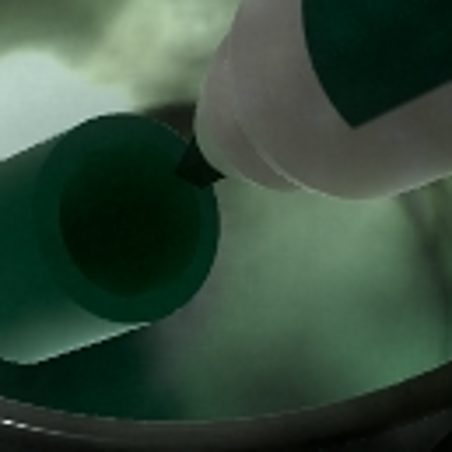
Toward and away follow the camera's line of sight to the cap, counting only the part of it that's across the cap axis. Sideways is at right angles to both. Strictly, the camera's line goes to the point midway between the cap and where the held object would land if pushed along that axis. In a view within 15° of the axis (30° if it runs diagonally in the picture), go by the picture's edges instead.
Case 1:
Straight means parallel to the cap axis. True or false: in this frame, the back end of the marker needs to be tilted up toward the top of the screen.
False
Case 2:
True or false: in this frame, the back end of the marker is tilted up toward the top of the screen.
True
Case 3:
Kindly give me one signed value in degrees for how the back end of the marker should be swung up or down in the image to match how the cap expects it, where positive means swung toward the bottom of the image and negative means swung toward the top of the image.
+3°
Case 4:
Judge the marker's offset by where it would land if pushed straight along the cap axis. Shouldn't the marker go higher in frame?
No
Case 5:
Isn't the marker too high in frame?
Yes
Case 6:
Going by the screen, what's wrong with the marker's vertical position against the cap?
It's high
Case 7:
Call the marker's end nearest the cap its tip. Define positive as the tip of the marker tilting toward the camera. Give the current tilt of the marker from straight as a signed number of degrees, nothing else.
-3
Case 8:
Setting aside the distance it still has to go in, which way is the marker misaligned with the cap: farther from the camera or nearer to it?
Farther
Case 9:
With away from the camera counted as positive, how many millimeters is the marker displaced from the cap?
1.9 mm
